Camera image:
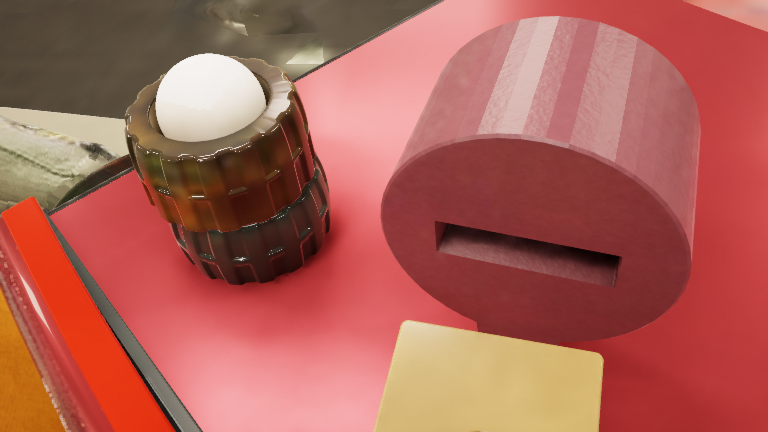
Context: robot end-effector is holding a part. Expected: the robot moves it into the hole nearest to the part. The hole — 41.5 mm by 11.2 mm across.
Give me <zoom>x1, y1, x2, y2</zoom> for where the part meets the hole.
<zoom>280, 42, 670, 432</zoom>
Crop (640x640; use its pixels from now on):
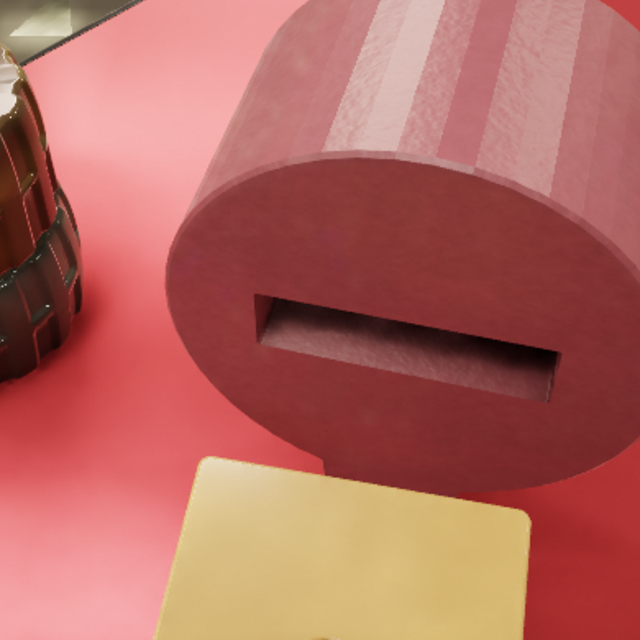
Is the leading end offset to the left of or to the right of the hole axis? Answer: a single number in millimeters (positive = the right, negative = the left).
0
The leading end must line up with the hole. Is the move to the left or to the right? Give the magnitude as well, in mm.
0 mm
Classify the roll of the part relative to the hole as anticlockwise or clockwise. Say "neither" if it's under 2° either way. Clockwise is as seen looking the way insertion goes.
neither
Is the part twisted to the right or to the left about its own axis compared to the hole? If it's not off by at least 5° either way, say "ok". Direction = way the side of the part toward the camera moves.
ok
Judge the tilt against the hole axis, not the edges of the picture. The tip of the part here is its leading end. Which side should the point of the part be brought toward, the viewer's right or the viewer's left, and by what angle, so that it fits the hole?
The viewer's right, 5.2°
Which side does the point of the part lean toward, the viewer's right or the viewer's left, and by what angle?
The viewer's left, 5.2°
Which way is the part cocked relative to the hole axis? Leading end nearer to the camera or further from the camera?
Nearer
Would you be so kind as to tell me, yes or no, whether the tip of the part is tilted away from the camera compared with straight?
No
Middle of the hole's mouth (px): (399, 347)
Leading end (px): (359, 497)
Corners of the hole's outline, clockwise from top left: (253, 293), (562, 352), (549, 403), (256, 343)
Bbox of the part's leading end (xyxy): [200, 452, 532, 542]
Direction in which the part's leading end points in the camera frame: [0.24, -0.80, 0.55]
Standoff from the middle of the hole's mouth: 25 mm
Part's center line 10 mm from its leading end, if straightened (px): (340, 567)
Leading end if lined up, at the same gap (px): (358, 497)
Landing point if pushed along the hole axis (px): (400, 347)
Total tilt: 7.8°
